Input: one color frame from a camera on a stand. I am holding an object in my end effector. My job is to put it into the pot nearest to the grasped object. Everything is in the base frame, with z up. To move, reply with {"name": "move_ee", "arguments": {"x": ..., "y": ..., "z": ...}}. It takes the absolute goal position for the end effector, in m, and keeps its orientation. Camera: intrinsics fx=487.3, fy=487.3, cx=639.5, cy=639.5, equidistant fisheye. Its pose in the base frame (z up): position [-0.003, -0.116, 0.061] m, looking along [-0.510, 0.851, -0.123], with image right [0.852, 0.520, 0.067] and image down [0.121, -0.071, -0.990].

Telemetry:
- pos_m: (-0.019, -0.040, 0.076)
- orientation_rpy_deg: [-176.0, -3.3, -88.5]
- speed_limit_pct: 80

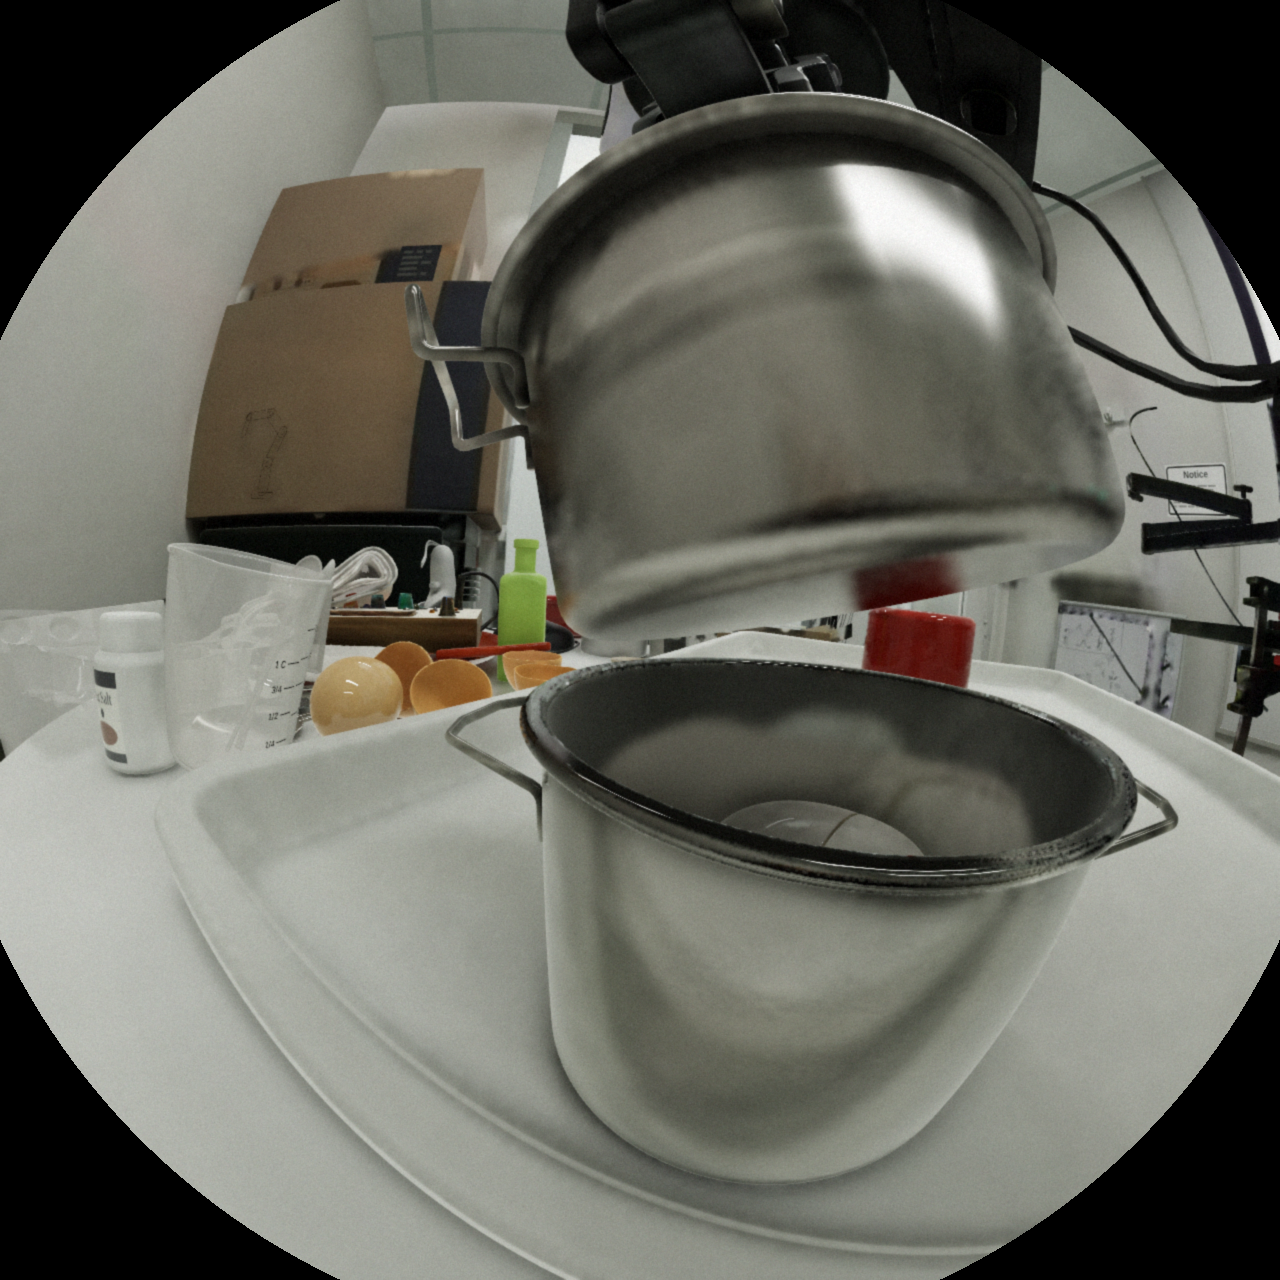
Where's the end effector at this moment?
(-0.019, -0.040, 0.076)
